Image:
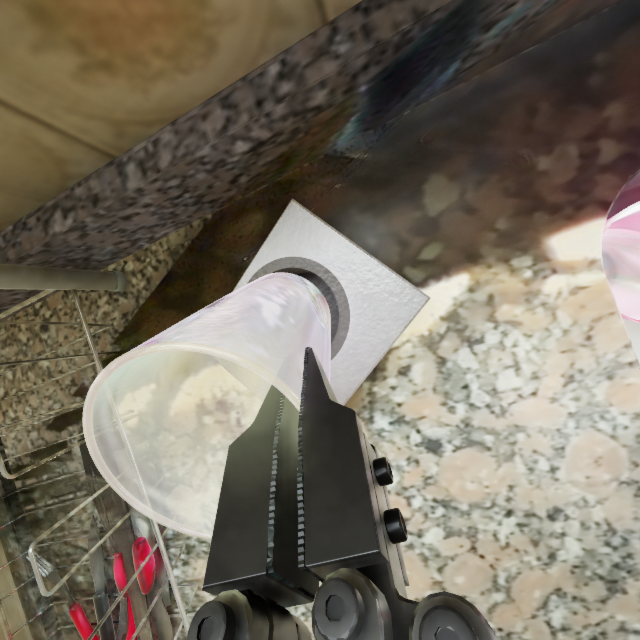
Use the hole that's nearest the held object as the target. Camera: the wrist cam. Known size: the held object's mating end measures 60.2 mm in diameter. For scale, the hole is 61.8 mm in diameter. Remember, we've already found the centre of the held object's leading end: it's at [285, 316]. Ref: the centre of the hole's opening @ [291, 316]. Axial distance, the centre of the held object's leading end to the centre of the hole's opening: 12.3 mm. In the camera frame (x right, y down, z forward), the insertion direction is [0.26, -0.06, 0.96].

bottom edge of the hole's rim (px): [299, 363]
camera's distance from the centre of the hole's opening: 20.1 cm
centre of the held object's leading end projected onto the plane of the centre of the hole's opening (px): [292, 315]
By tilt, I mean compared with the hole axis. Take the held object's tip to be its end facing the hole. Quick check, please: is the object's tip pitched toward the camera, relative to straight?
No
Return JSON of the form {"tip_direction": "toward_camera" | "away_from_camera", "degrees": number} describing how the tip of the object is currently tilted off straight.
{"tip_direction": "away_from_camera", "degrees": 6}
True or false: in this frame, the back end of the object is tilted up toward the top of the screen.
False
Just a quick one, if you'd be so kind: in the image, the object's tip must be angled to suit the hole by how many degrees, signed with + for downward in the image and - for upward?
+18°
